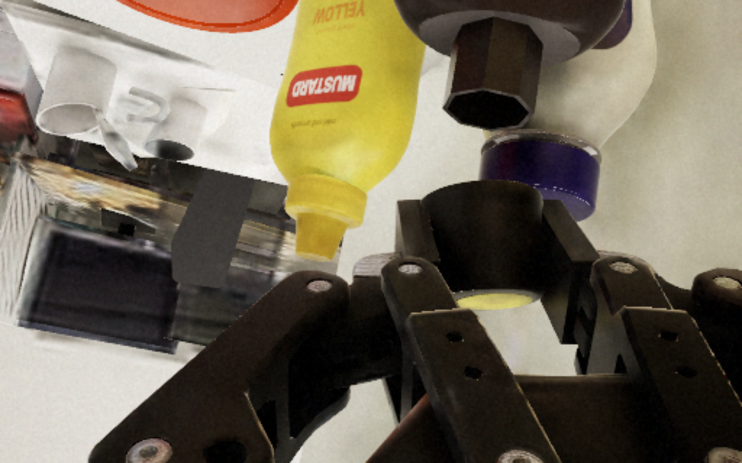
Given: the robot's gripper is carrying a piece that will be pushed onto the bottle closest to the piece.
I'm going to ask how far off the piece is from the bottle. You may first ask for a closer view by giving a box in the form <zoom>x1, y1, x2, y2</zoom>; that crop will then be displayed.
<zoom>310, 0, 680, 370</zoom>
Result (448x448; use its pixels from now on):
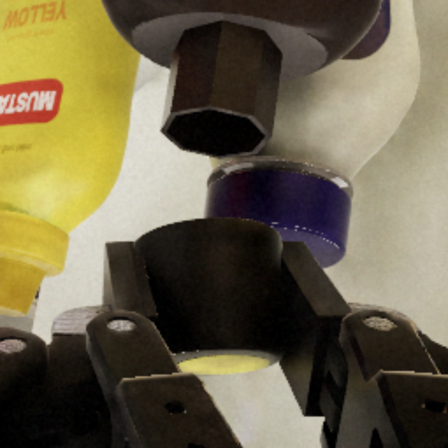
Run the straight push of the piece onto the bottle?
No. Swing the piece's back end 11.3 degrees to the left, pivoting on its leading end. Move the piece 1 mm to the left and 8 mm further from the camera. Then guide it straight on.
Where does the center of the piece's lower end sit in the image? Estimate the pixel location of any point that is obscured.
(205, 245)
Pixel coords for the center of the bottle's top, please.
(215, 134)
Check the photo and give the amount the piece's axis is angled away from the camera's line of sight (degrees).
69.8 degrees
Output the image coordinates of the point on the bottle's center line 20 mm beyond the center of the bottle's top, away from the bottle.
(203, 211)
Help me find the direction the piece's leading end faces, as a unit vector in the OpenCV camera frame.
[-0.01, -0.95, 0.31]
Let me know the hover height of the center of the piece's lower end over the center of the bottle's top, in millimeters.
31 mm
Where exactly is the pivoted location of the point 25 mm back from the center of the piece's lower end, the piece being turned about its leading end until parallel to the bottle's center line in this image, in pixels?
(189, 356)
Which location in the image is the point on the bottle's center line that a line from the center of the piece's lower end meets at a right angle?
(197, 255)
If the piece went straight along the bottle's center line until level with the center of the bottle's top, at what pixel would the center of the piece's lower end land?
(223, 118)
